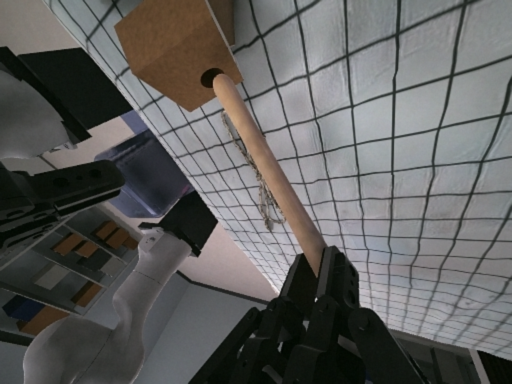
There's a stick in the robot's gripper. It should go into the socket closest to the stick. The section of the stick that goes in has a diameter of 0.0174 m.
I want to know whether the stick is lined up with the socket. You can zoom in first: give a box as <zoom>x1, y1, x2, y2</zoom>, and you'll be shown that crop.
<zoom>130, 0, 320, 190</zoom>
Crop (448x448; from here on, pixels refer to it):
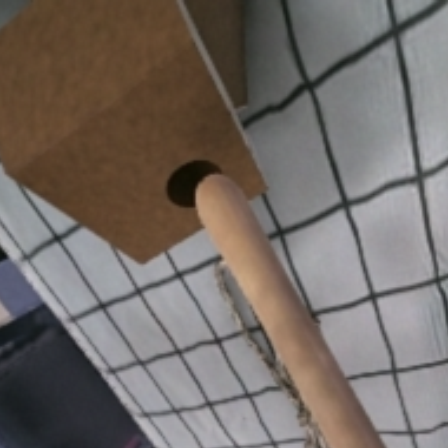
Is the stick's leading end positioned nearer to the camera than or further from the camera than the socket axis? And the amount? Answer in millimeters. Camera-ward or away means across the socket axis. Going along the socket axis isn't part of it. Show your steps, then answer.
Leading end at x=212, y=189, socket at x=195, y=185
Gap along the axis ≈ 14.8 mm
Pushed straight in, it lands at x=196, y=151
Its miss has a component of 30.0 px nearer to the camera
Scale that way ≈ 2.1 px/mm
Offset = 30.0 / 2.1 = 14.3 mm
Answer: nearer, 14.3 mm
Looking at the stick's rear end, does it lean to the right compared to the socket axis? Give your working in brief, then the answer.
Leading end at x=212, y=189
50 mm back along its center line: x=279, y=307
If it were straight, that would be at x=266, y=318
The difference has a component of 15.6 px to the right
At about 2.94 px/mm, that's 15.6 / 2.94 = 5.3 mm
Its rear end leans asin(5.3 / 50) = 6° that way, so its leading end points to the left
Answer: yes
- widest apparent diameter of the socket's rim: 60 px
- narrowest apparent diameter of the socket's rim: 44 px
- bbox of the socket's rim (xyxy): [166, 160, 223, 207]
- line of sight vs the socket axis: 52 degrees
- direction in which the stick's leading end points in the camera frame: [-0.47, -0.87, 0.12]
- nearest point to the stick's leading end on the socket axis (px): x=209, y=219
